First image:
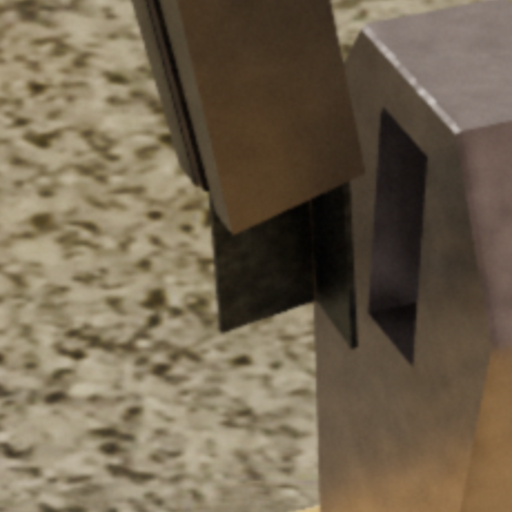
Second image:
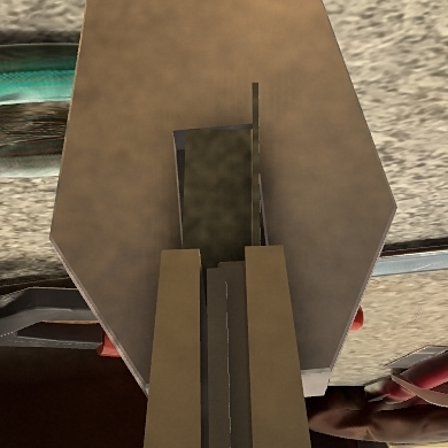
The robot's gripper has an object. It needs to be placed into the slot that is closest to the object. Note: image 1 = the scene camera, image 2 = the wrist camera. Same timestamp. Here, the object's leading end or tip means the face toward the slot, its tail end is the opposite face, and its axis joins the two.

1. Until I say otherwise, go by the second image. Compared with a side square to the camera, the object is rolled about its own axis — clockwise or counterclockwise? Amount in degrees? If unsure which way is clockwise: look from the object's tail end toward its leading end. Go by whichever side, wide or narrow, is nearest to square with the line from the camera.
clockwise, 5°
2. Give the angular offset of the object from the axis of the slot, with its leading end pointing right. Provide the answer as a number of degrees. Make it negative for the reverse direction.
0
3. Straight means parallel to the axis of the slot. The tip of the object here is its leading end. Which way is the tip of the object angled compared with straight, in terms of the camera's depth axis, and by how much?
Toward the camera, 8°
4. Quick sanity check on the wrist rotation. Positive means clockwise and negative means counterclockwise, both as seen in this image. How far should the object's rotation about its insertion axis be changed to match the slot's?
-6°
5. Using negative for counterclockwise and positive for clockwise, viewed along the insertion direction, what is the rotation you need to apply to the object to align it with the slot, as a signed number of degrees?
-6°
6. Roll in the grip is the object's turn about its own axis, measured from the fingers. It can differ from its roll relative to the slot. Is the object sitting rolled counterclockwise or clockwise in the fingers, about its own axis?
clockwise
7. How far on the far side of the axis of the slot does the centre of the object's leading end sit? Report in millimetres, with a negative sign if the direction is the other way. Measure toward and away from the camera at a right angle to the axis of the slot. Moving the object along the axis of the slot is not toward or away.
-2.2
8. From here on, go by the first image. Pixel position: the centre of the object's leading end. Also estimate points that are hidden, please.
(334, 233)
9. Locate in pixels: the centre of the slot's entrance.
(397, 236)
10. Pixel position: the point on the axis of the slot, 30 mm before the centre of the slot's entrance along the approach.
(134, 293)
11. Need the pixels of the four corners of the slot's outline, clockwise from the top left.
(381, 104), (427, 156), (412, 367), (368, 312)
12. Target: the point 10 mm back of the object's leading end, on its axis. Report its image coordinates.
(247, 263)
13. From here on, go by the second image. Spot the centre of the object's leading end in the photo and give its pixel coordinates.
(221, 220)
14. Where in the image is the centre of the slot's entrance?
(222, 221)
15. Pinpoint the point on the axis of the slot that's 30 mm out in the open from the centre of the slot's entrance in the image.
(216, 134)
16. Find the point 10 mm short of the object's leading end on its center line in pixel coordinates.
(218, 182)
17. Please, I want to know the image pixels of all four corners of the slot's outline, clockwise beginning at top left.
(172, 130), (254, 123), (277, 321), (188, 329)
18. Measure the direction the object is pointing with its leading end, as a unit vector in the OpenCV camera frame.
[0.07, 0.60, 0.80]
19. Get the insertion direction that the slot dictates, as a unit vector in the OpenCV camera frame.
[0.06, 0.48, 0.87]
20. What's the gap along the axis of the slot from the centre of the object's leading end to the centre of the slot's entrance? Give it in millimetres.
7.5 mm
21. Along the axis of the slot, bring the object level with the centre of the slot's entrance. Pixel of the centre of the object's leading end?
(222, 238)
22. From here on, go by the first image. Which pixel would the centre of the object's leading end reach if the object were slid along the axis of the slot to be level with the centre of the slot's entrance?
(399, 219)
